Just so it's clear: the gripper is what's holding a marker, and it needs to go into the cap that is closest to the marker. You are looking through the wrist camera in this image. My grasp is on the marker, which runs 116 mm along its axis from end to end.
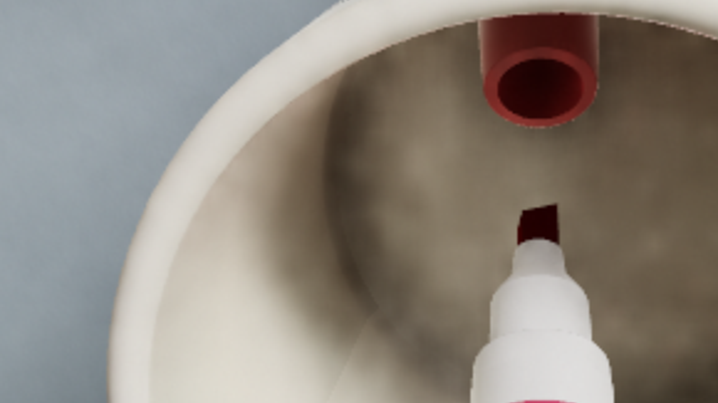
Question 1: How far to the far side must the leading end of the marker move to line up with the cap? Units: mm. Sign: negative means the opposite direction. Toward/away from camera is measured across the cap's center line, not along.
+1.8
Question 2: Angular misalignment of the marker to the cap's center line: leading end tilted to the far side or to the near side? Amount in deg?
far side, 2.0°
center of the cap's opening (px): [540, 89]
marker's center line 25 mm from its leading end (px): [546, 371]
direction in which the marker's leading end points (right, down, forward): [0.06, -0.72, 0.70]
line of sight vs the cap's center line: 44.5°
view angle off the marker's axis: 48.0°
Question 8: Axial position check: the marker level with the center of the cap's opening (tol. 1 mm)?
no
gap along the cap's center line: 24.3 mm
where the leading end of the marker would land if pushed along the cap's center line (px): [536, 80]
